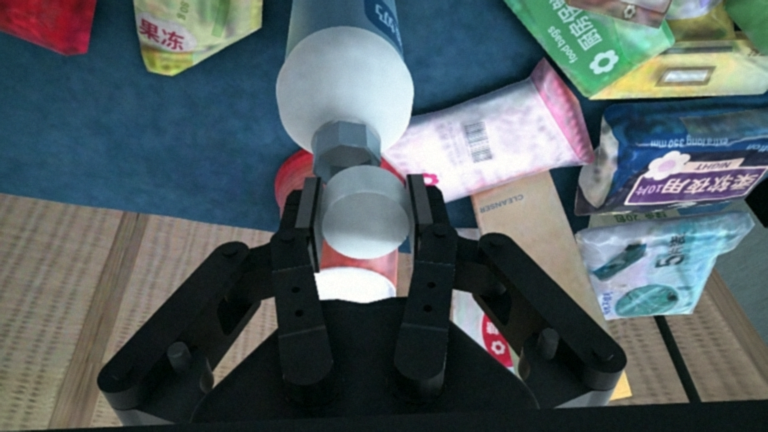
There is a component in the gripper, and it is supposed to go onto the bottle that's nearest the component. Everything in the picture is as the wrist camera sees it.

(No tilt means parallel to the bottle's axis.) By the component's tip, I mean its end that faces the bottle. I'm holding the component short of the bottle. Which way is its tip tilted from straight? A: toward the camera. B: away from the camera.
B
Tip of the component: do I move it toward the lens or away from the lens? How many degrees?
Toward the lens, 12°
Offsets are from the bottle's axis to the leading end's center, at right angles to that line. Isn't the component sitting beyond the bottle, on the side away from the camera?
Yes
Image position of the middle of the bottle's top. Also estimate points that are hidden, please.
[346, 168]
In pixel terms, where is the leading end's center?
[364, 201]
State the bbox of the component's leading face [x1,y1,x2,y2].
[321, 165, 406, 233]
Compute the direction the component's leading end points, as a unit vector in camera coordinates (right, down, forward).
[-0.05, -0.62, 0.78]
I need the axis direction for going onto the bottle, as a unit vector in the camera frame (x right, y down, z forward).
[-0.06, -0.77, 0.63]
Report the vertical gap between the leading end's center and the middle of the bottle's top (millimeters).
16
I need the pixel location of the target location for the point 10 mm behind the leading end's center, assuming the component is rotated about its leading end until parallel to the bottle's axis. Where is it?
[365, 219]
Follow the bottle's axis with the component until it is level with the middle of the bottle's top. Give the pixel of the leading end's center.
[363, 174]
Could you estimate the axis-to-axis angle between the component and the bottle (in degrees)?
12
